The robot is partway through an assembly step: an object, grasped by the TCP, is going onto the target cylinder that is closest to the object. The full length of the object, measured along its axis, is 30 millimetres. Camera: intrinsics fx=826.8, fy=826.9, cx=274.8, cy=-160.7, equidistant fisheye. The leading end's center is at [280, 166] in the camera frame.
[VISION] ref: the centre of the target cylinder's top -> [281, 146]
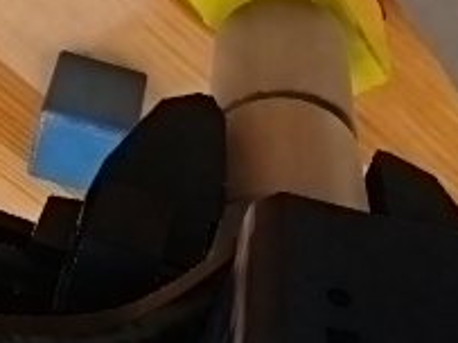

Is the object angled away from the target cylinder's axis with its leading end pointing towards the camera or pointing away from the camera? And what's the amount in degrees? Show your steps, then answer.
If it were straight, the object would be seen about 47° from end-on
It's seen about 32° from end-on
Its tail end leans 47 - 32 = 15° towards the camera, so its leading end points away from the camera
So: away, 15 degrees

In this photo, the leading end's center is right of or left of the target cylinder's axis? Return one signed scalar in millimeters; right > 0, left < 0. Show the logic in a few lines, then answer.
Leading end at [280, 166], target cylinder at [281, 146]
Gap along the axis ≈ 5.2 mm
Pushed straight on, it lands at [280, 146]
Its miss has a component of 0.9 px left
Scale that way ≈ 5.46 px/mm
Offset = 0.9 / 5.46 = 0.2 mm
So: -0.2

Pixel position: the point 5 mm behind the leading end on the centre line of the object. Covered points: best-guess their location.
[280, 181]

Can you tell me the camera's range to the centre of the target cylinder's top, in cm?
15.5 cm

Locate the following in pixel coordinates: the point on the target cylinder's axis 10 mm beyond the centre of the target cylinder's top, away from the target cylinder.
[281, 186]

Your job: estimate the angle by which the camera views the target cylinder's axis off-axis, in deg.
45 degrees

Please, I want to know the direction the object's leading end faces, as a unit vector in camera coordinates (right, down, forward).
[0.01, -0.16, 0.99]

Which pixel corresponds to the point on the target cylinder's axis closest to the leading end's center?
[281, 166]

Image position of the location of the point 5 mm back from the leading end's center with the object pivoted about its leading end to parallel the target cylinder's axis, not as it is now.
[280, 187]

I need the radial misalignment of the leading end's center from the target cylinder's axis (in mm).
0.2 mm
